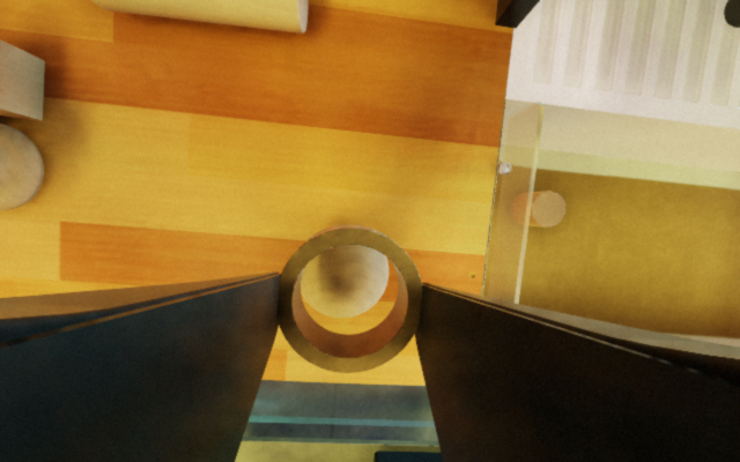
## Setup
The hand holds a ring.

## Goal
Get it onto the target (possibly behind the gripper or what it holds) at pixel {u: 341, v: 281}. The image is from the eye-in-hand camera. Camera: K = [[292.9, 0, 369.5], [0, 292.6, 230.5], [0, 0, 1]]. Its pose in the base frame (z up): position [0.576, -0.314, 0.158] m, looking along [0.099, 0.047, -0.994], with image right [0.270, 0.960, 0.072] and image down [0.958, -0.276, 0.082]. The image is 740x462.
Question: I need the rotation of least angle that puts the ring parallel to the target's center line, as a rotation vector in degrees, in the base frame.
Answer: [1, 0, 0]

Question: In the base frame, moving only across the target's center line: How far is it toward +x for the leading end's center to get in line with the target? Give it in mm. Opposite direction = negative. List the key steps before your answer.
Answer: Move to the right ≈ -3.1 mm, along [0.27, 0.96, 0.00]
Move toward the bottom of the picture ≈ 1.8 mm, along [0.96, -0.27, 0.00]
x: -3.1 × 0.27 + 1.8 × 0.96 = 0.9 mm
Final answer: 0.9

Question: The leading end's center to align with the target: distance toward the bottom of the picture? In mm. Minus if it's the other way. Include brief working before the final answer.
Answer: Leading end at (350, 287), target at (341, 281)
Gap along the axis ≈ 14.2 mm
Pushed straight on, it lands at (349, 276)
Its miss has a component of 4.8 px toward the top of the picture
Scale that way ≈ 2.61 px/mm
Offset = 4.8 / 2.61 = 1.8 mm
Final answer: 1.8

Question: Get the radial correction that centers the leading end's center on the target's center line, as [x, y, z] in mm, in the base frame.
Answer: [0.9, -3.5, 0.0]

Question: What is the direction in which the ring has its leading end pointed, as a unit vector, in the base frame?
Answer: [0.00, -0.01, -1.00]

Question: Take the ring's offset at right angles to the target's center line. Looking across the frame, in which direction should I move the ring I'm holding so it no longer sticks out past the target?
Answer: To the left.

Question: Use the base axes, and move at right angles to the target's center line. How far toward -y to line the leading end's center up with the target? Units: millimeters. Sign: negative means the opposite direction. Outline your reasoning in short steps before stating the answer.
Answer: Move to the right ≈ -3.1 mm, along [0.27, 0.96, 0.00]
Move toward the bottom of the picture ≈ 1.8 mm, along [0.96, -0.27, 0.00]
y: -3.1 × 0.96 + 1.8 × -0.27 = -3.5 mm
Final answer: 3.5
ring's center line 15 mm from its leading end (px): (350, 301)
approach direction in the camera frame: [-0.07, -0.08, 0.99]
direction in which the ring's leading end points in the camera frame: [-0.08, -0.08, 0.99]
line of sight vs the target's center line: 15 degrees
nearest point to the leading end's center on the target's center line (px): (340, 292)
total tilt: 1 degree
